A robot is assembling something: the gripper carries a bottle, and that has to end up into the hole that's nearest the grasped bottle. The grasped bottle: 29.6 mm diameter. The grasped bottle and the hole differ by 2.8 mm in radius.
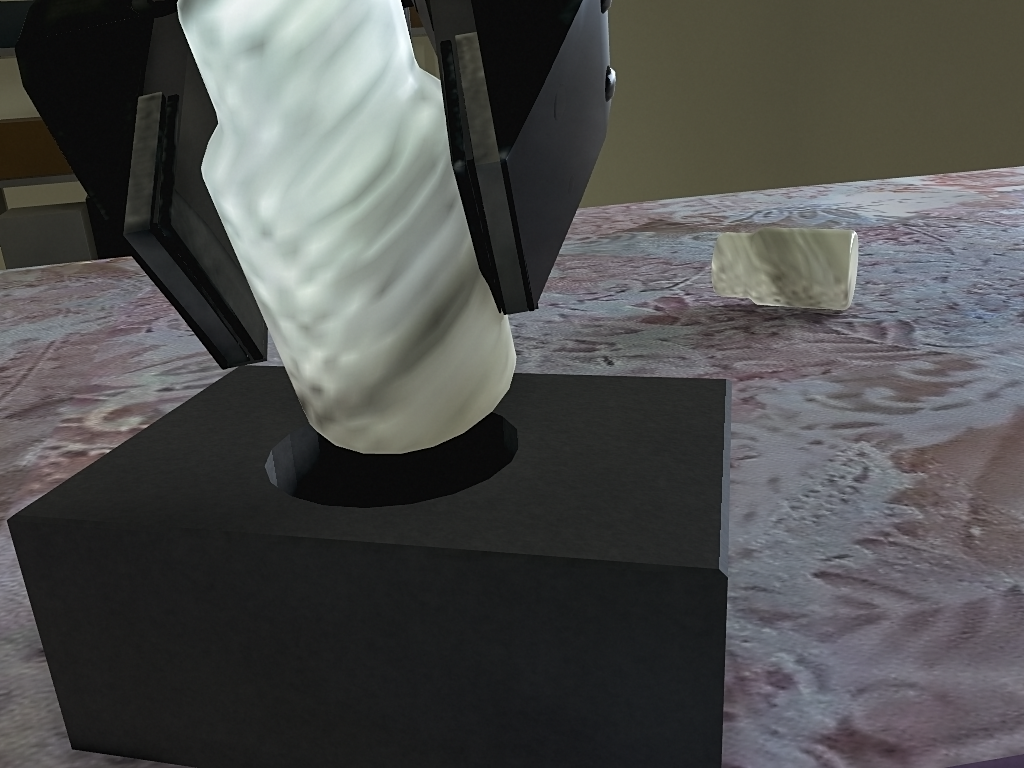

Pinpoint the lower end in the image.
(413, 386)

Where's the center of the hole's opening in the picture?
(394, 447)

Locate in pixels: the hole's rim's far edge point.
(391, 402)

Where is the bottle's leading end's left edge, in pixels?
(310, 411)

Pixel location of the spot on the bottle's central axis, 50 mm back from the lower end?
(296, 21)

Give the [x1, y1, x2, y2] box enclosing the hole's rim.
[267, 400, 518, 507]

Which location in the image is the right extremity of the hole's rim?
(519, 433)

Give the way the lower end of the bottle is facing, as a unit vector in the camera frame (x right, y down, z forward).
[0.17, 0.75, 0.64]

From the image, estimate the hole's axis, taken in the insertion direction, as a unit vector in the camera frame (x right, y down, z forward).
[0.05, 0.94, 0.35]

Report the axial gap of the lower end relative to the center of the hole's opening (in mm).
8.6 mm

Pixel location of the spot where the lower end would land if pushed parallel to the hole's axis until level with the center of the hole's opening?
(418, 443)

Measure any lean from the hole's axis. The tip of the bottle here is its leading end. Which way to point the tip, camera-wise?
Toward the camera.

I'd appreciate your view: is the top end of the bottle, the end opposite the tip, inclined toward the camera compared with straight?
Yes
